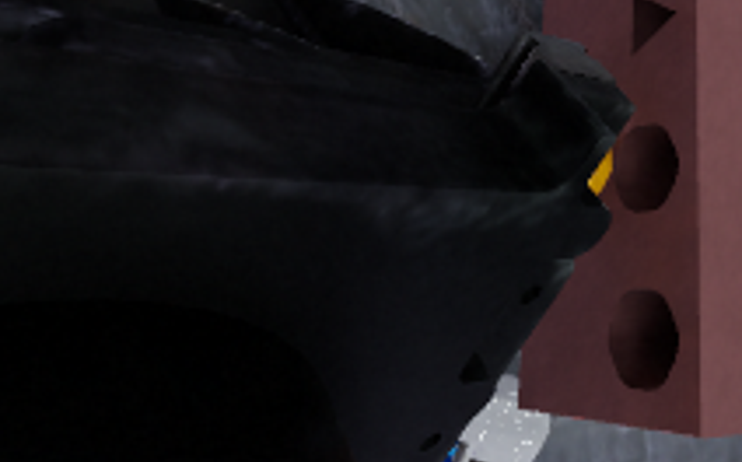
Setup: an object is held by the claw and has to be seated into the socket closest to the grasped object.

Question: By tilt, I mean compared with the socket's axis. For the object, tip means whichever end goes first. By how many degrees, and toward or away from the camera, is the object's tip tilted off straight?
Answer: 16.3 degrees, toward the camera.
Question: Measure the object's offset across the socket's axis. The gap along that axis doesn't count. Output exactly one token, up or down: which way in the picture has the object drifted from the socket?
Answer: down
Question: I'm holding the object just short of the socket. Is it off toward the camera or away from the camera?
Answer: It's off away from the camera.
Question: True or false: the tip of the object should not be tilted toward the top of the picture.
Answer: False
